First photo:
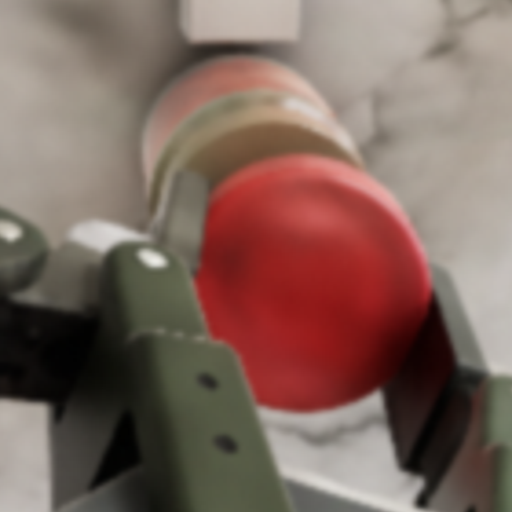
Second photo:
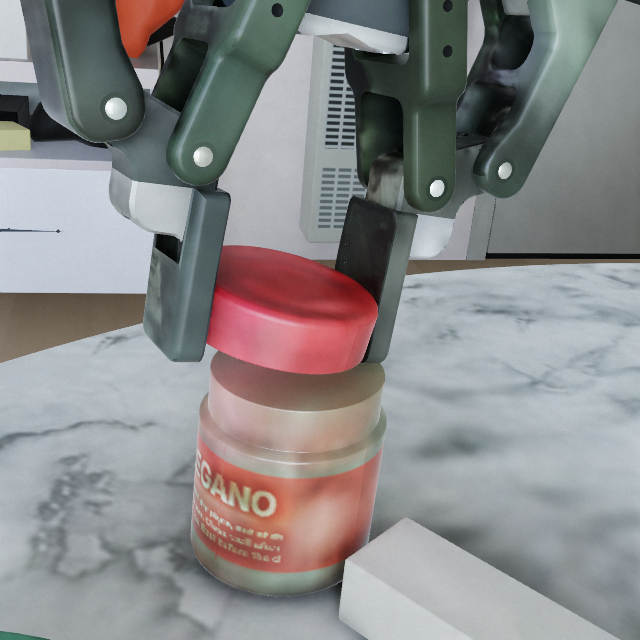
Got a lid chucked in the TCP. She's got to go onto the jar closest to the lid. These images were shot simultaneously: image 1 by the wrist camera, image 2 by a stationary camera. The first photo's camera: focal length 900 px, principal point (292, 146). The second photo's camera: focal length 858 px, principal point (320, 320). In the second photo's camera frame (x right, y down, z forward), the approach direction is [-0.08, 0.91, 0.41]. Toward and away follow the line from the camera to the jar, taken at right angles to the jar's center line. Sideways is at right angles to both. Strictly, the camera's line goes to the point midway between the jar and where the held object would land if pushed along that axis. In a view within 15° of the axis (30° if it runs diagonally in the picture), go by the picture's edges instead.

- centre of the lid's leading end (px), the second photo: (272, 328)
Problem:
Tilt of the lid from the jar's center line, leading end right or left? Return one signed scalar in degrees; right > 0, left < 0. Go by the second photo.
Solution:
-11
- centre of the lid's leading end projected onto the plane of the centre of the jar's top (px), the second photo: (270, 362)
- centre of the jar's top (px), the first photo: (271, 225)
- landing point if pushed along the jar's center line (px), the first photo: (290, 251)
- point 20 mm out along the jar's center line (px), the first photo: (294, 273)
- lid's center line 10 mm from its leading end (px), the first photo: (305, 292)
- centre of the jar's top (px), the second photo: (298, 366)
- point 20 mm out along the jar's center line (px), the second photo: (304, 288)
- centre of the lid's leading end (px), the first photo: (301, 272)
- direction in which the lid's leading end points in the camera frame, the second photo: [-0.27, 0.89, 0.37]
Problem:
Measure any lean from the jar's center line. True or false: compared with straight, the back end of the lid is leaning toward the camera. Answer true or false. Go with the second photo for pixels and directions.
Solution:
false
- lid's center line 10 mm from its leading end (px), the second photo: (283, 289)
